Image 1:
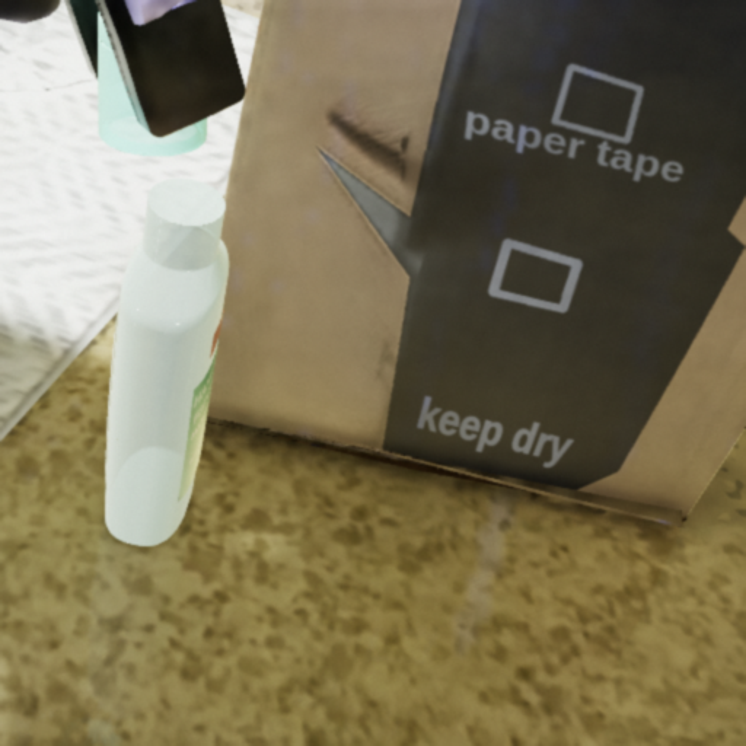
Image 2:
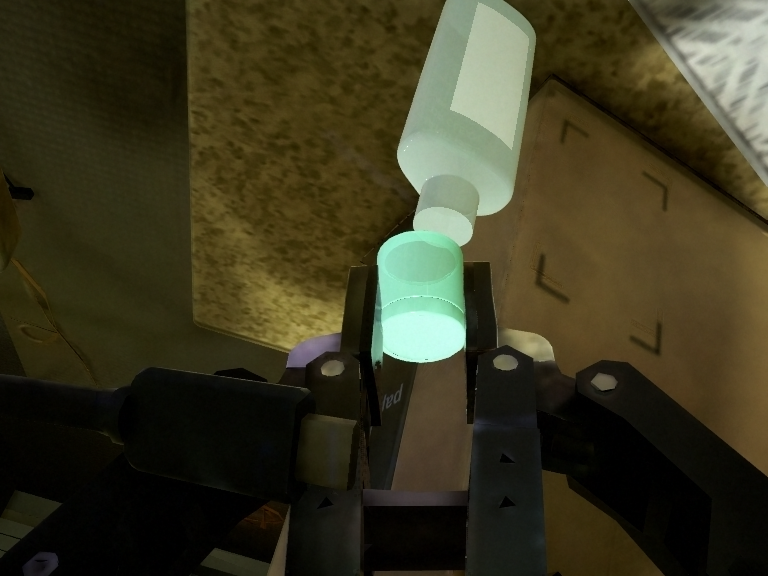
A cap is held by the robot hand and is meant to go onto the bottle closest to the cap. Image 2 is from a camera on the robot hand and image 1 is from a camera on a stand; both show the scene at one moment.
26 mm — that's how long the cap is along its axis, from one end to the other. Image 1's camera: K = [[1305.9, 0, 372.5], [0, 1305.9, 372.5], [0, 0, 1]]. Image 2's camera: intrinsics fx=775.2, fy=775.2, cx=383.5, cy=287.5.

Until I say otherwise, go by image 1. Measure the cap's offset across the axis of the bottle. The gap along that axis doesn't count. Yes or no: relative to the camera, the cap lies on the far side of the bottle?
No
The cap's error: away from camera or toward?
Toward the camera.
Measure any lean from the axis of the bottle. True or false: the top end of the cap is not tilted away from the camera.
False
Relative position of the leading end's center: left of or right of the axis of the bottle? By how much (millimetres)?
left, 8.7 mm
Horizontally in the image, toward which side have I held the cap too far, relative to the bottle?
The left.
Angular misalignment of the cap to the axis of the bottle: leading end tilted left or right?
right
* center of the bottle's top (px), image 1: (186, 201)
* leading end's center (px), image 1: (153, 135)
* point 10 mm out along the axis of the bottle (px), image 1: (191, 165)
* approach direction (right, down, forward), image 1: [-0.20, 0.71, 0.67]
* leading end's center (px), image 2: (420, 257)
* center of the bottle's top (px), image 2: (442, 228)
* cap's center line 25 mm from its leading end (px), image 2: (420, 337)
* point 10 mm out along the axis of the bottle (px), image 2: (436, 254)
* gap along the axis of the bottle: 20.7 mm
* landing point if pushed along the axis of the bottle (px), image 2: (434, 201)
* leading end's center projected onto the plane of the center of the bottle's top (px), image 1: (145, 214)
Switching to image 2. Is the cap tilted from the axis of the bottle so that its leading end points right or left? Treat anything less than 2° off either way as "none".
left
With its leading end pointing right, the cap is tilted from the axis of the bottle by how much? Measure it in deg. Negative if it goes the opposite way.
-11
